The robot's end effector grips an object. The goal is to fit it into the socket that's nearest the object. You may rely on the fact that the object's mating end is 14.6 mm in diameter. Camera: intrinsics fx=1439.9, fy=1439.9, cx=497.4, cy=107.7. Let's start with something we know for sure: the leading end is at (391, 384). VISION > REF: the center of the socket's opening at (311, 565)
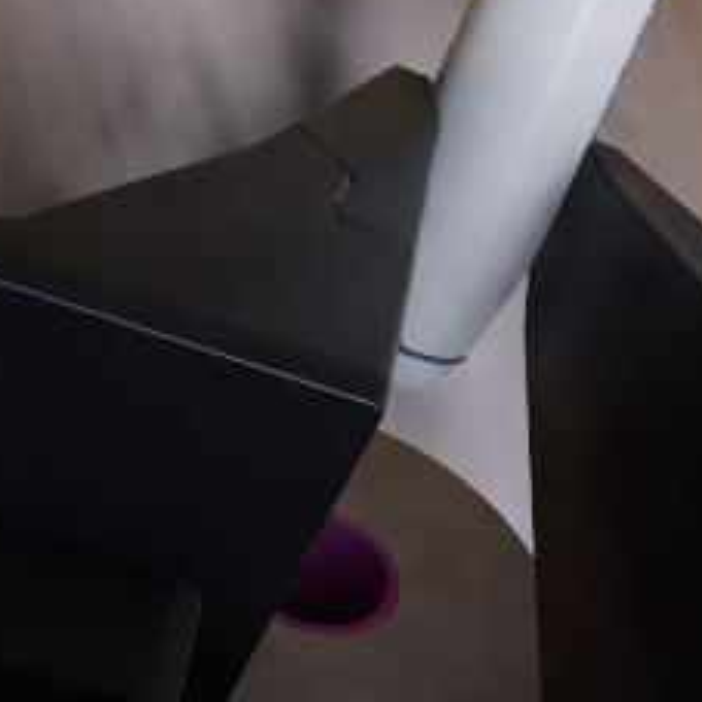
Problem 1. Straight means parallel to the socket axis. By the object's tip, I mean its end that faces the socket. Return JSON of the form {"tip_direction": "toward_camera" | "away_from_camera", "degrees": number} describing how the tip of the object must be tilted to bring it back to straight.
{"tip_direction": "away_from_camera", "degrees": 6}
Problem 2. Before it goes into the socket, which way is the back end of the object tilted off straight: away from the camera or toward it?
The back end is tilted 6° away from the camera.
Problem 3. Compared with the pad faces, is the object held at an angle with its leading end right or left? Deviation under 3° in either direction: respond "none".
none
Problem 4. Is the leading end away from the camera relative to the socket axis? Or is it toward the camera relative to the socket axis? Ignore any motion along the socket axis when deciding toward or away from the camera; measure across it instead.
toward
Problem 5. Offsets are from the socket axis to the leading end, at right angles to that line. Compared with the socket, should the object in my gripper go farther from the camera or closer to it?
It should go farther from the camera.
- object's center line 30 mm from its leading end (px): (507, 112)
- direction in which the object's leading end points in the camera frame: [-0.38, 0.89, 0.24]
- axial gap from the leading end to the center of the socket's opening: 28 mm
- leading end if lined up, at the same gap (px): (399, 353)
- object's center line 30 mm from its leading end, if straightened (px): (500, 120)
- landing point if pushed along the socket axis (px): (301, 602)
